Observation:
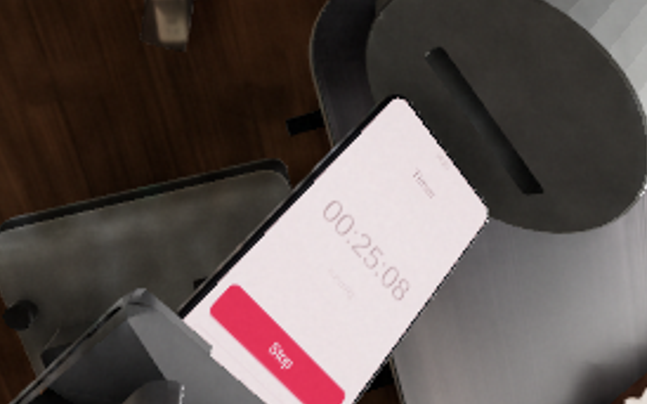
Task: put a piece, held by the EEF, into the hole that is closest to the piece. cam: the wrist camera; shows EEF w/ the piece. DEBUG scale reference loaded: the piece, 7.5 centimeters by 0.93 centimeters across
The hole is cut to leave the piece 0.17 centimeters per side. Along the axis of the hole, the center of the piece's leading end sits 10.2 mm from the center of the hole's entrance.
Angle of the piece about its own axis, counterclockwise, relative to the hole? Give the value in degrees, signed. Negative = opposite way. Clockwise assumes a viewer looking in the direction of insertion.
0

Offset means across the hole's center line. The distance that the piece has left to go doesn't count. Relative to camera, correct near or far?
Near

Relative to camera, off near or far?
Far

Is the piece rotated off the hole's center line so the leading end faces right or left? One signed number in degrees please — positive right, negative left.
-1

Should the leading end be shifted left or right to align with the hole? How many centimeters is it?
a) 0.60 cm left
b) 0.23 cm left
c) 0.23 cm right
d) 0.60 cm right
d

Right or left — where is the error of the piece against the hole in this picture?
Left

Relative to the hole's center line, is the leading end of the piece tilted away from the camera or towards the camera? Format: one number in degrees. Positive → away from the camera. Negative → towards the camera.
5

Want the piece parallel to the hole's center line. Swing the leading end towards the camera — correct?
yes
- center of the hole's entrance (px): (485, 126)
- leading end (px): (443, 154)
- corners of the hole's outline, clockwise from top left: (422, 55), (441, 44), (546, 193), (524, 195)
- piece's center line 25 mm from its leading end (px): (413, 190)
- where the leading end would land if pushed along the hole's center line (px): (456, 139)
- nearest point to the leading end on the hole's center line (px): (472, 141)
